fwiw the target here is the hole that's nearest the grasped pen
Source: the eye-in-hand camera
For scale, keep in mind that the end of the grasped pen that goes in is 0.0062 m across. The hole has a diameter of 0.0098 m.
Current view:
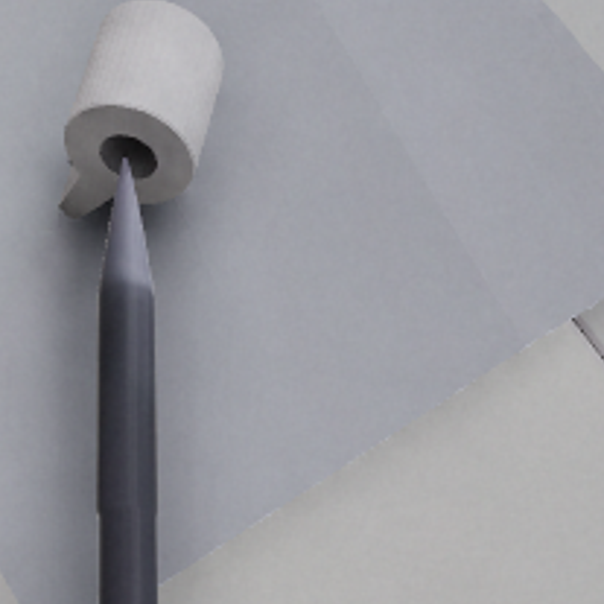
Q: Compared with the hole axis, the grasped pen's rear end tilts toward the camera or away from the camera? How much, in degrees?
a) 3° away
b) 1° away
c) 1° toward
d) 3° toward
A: d
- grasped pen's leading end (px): (125, 158)
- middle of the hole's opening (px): (128, 157)
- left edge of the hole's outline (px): (99, 147)
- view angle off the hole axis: 52°
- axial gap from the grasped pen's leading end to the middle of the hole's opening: 1.9 mm
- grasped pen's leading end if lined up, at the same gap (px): (125, 167)
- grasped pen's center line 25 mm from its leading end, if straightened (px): (83, 290)
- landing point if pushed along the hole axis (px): (127, 149)
